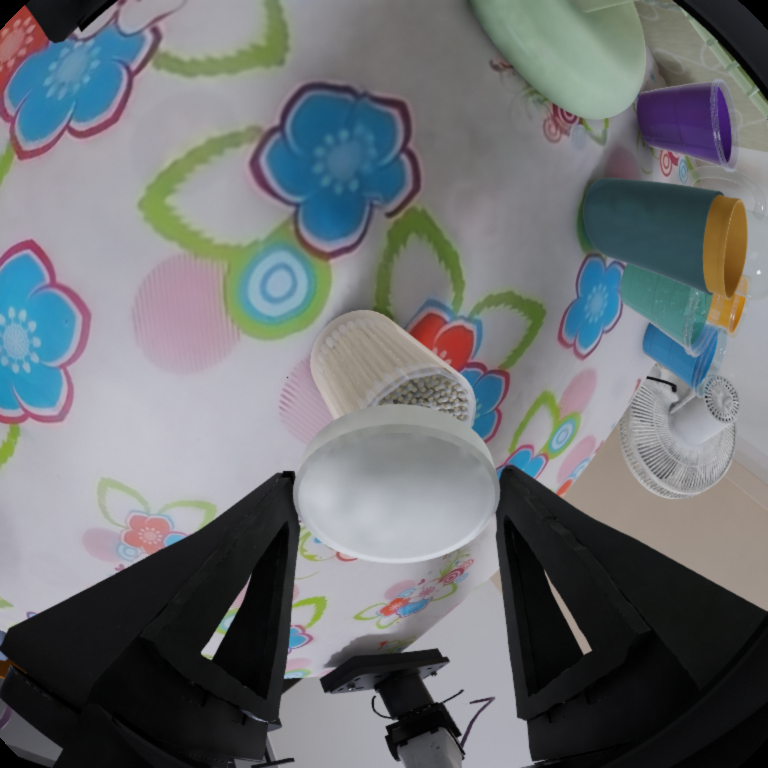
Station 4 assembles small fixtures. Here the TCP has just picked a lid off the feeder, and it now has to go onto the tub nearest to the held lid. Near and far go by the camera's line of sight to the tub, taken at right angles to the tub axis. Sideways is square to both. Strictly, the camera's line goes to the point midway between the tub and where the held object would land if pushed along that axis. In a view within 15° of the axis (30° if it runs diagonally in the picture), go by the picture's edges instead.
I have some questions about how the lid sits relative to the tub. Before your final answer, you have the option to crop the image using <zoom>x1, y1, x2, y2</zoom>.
<zoom>100, 260, 540, 700</zoom>
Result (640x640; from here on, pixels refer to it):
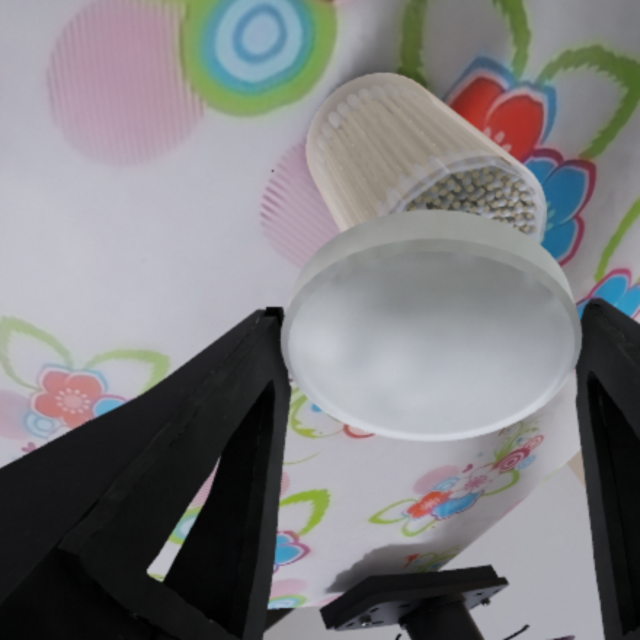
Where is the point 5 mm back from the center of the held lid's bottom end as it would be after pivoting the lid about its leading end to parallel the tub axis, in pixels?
(443, 346)
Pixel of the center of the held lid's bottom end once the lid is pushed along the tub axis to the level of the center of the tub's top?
(375, 241)
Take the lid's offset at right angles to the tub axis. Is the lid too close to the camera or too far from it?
Too close
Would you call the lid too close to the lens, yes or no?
Yes
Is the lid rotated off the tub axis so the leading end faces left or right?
right
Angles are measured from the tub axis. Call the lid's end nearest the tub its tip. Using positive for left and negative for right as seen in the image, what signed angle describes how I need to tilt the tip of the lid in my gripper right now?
21°
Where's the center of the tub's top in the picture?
(464, 248)
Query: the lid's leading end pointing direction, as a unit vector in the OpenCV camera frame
[0.01, -0.49, 0.87]
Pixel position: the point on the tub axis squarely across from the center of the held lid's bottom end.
(531, 326)
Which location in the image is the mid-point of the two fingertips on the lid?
(430, 333)
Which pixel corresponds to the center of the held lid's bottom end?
(432, 329)
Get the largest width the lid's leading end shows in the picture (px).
283
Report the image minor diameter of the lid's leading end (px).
201
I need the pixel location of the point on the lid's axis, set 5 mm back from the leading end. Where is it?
(432, 348)
